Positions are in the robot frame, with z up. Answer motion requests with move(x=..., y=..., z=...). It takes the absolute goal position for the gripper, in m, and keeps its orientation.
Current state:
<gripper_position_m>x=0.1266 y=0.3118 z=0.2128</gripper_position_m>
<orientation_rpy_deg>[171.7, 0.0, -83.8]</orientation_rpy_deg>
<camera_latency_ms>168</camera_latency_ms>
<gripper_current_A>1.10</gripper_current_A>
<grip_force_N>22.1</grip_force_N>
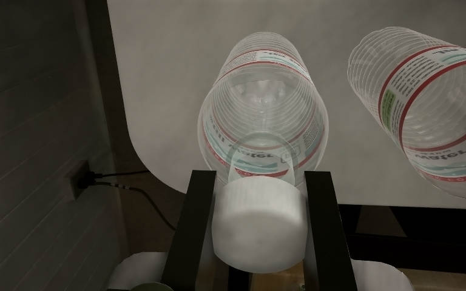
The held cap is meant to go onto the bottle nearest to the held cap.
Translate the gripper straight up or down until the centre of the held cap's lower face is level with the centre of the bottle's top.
move(x=0.1266, y=0.3118, z=0.1763)
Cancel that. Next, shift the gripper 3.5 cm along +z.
move(x=0.1266, y=0.3118, z=0.2478)
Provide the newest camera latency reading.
168 ms
